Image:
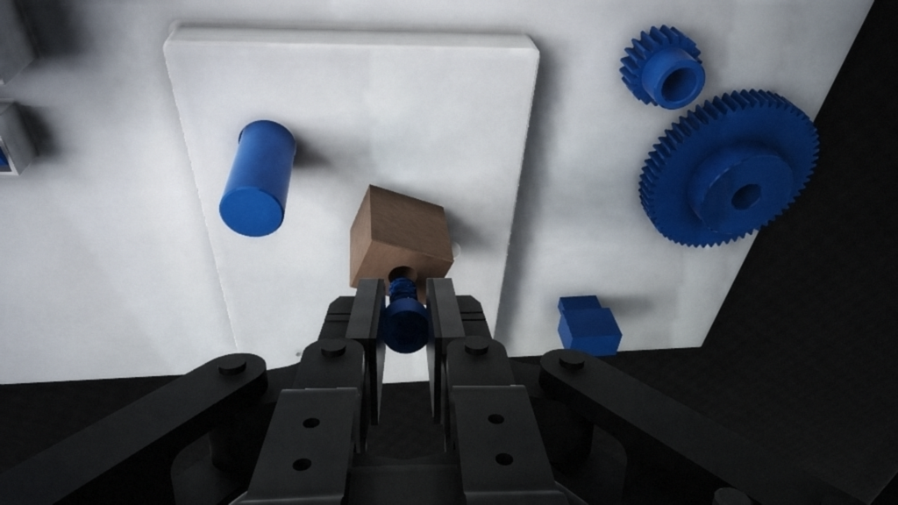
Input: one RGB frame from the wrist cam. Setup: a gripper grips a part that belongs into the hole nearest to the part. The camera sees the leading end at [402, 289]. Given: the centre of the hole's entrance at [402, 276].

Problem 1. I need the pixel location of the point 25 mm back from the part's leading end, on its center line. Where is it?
[406, 327]
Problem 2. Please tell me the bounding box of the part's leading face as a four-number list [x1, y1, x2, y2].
[388, 276, 416, 301]
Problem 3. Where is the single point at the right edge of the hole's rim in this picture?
[417, 275]
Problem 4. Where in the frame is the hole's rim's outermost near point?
[401, 266]
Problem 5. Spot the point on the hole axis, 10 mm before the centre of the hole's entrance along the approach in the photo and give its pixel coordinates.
[404, 299]
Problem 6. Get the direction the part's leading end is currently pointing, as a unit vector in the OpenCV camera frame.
[-0.11, -0.34, 0.93]
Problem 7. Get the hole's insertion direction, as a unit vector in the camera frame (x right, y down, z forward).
[-0.12, -0.63, 0.77]
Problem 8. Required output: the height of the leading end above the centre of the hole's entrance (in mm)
3.8 mm
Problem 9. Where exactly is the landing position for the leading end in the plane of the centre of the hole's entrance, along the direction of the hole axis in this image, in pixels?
[401, 280]
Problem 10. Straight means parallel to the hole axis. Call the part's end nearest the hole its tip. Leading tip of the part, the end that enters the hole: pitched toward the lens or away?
Away
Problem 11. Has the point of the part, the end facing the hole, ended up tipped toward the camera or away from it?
Away from it
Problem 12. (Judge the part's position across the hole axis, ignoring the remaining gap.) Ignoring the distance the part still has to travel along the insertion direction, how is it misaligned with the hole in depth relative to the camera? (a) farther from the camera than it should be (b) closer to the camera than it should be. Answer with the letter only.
a
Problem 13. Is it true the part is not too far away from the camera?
No
